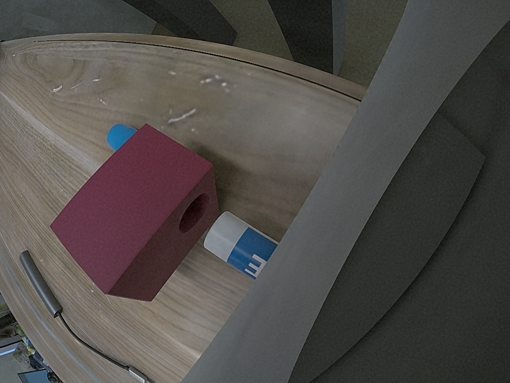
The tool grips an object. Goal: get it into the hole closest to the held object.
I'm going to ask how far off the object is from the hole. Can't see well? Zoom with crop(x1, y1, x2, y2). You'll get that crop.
crop(160, 160, 280, 280)
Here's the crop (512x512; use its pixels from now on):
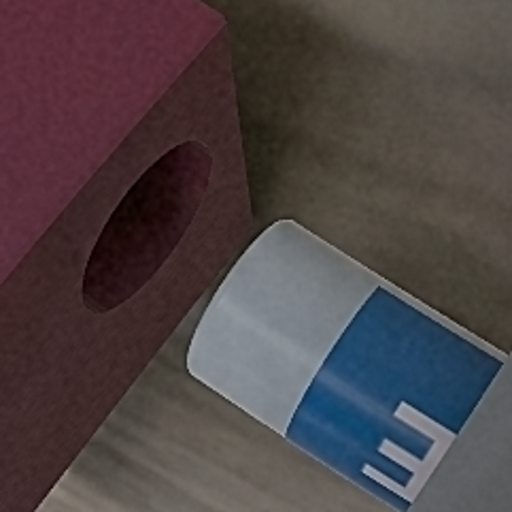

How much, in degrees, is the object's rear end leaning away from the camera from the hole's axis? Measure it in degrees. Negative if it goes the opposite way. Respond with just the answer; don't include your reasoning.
2

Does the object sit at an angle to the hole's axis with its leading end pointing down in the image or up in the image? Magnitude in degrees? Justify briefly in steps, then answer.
Leading end at (238, 295)
20 mm back along its center line: (406, 403)
If it were straight, that would be at (404, 406)
The difference has a component of 3.5 px up in the image
At about 10.19 px/mm, that's 3.5 / 10.19 = 0.3 mm
Its rear end leans asin(0.3 / 20) = 1° that way, so its leading end points down in the image
Answer: Down, 1°

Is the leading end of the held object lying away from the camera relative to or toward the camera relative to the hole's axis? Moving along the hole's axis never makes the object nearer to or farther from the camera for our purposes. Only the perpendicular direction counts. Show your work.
Leading end at (238, 295), hole at (148, 228)
Gap along the axis ≈ 11.4 mm
Pushed straight in, it lands at (151, 233)
Its miss has a component of 5.2 px away from the camera
Scale that way ≈ 3.35 px/mm
Offset = 5.2 / 3.35 = 1.6 mm
Answer: Away
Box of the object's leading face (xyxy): [183, 216, 290, 371]
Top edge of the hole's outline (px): (207, 144)
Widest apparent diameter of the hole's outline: 203 px
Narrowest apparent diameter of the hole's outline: 71 px
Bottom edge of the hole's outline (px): (91, 312)
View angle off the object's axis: 77°
